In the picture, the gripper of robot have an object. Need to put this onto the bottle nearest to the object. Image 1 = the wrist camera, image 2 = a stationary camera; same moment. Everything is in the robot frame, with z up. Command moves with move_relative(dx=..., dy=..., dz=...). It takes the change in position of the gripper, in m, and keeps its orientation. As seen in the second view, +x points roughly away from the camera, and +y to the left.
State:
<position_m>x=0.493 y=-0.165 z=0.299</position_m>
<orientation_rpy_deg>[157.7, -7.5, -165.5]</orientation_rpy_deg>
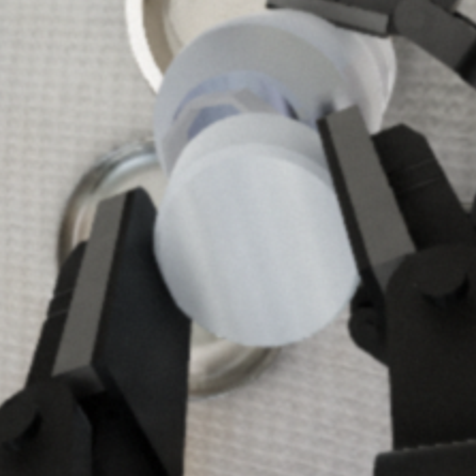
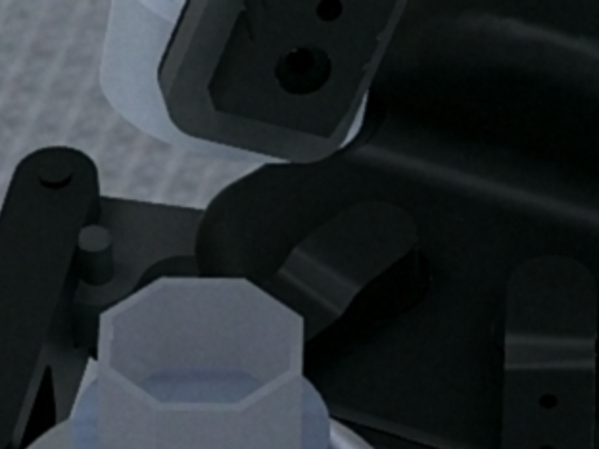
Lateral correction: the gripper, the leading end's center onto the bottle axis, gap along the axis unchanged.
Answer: move_relative(dx=-0.014, dy=0.002, dz=0.000)
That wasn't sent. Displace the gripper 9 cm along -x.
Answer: move_relative(dx=-0.090, dy=0.000, dz=0.000)
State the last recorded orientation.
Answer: [157.7, -7.5, -165.5]
